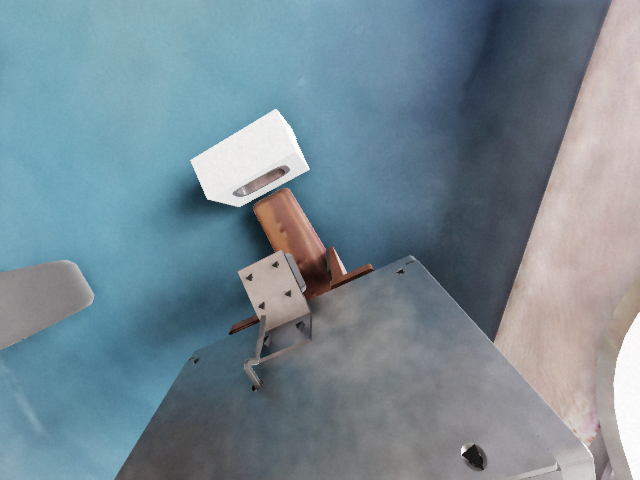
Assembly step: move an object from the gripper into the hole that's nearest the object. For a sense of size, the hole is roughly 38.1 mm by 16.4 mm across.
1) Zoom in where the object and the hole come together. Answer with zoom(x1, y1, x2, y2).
zoom(160, 150, 370, 360)
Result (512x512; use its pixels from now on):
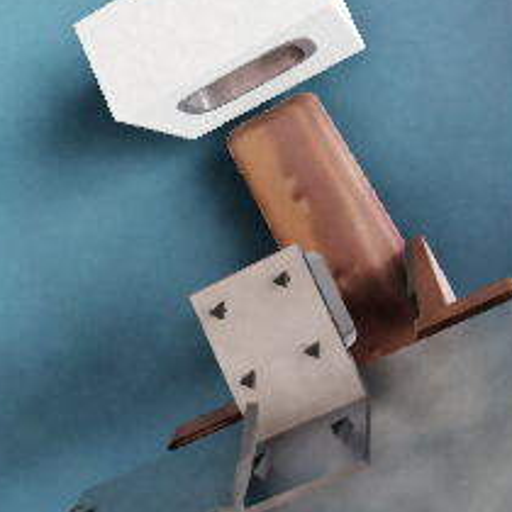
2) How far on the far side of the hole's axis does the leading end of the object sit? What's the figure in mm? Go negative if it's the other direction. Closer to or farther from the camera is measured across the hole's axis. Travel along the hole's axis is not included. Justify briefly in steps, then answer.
Leading end at (267, 111), hole at (247, 78)
Gap along the axis ≈ 3.2 mm
Pushed straight in, it lands at (263, 103)
Its miss has a component of 28.7 px further from the camera
Scale that way ≈ 1.13 px/mm
Offset = 28.7 / 1.13 = 25.4 mm
So: 25.4
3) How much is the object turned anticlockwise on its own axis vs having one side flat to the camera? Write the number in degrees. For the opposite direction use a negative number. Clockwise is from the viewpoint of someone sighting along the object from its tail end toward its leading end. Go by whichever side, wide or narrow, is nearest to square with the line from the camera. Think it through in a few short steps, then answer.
Across its leading end, its midline runs from (227, 133) to (307, 88)
Square to the camera, that would run from (225, 132) to (308, 90)
So it's rolled about 13° anticlockwise
So: 13
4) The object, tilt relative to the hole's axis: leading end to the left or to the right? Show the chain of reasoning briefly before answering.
Leading end at (267, 111)
50 mm back along its center line: (335, 235)
If it were straight, that would be at (325, 240)
The difference has a component of 11.7 px to the right
At about 2.84 px/mm, that's 11.7 / 2.84 = 4.1 mm
Its tail end leans asin(4.1 / 50) = 5° that way, so its leading end points to the left
So: Left
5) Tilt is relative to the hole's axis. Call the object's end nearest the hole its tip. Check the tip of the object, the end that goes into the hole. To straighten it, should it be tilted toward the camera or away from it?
Away from it
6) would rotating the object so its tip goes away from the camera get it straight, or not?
yes
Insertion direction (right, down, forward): [-0.42, -0.91, 0.06]
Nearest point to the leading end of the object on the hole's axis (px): (251, 87)
